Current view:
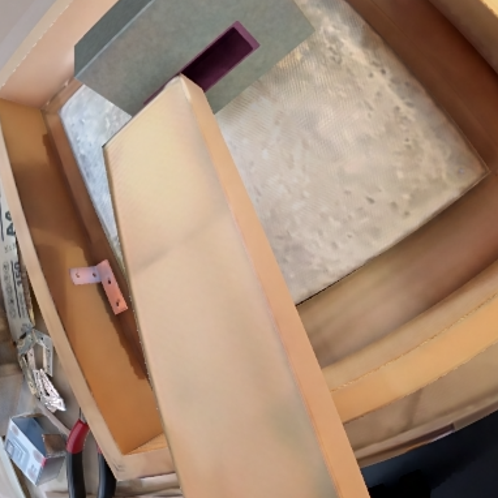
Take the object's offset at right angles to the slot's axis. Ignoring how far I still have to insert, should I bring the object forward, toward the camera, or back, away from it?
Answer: I should bring it forward.
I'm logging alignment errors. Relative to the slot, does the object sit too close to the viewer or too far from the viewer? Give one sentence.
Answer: It sits too far from the viewer.
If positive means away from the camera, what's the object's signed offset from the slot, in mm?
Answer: +4.5 mm
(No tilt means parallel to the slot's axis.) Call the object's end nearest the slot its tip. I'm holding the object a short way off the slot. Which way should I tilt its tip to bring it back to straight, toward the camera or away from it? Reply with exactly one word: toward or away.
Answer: away
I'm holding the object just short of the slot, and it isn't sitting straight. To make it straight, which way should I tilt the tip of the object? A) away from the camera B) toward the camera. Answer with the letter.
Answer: A
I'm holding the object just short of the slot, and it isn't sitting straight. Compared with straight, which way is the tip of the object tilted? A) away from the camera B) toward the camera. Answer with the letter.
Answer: B
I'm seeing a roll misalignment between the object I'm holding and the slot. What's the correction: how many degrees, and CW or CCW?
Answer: 2° CW
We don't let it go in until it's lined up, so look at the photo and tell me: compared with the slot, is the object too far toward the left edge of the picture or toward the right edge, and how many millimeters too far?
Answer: Toward the left edge, 26.3 mm
